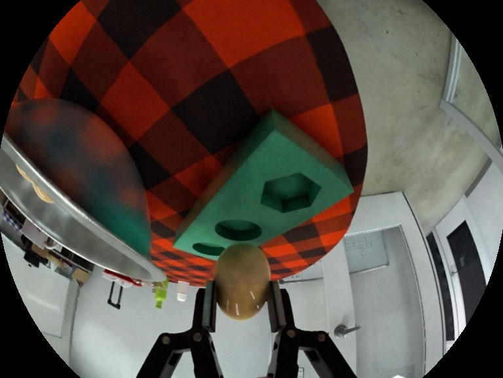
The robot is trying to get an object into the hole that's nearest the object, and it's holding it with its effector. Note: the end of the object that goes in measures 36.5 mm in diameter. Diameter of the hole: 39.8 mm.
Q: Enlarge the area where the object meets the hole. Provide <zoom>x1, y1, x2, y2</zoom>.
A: <zoom>120, 210, 280, 370</zoom>
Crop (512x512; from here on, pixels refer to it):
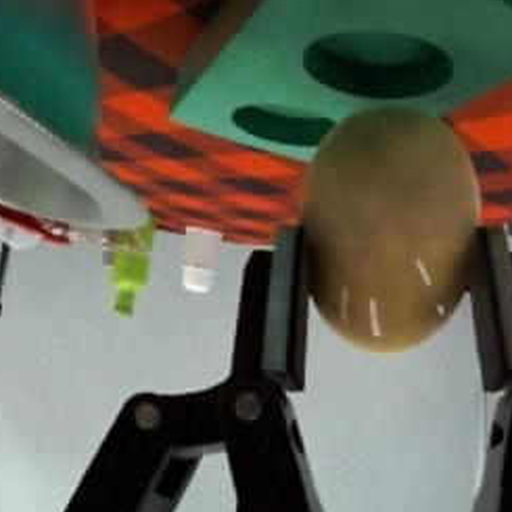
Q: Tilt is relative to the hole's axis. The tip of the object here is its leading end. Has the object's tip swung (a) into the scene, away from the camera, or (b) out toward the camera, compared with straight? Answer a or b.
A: b
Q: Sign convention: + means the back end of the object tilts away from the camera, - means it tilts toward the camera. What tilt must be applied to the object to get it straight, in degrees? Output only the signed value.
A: -19
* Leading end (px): (397,103)
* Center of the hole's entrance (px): (377,68)
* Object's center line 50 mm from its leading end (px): (385,295)
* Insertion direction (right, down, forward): [0.03, -0.76, 0.65]
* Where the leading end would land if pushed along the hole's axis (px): (399,69)
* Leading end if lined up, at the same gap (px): (375,102)
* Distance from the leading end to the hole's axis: 5.6 mm
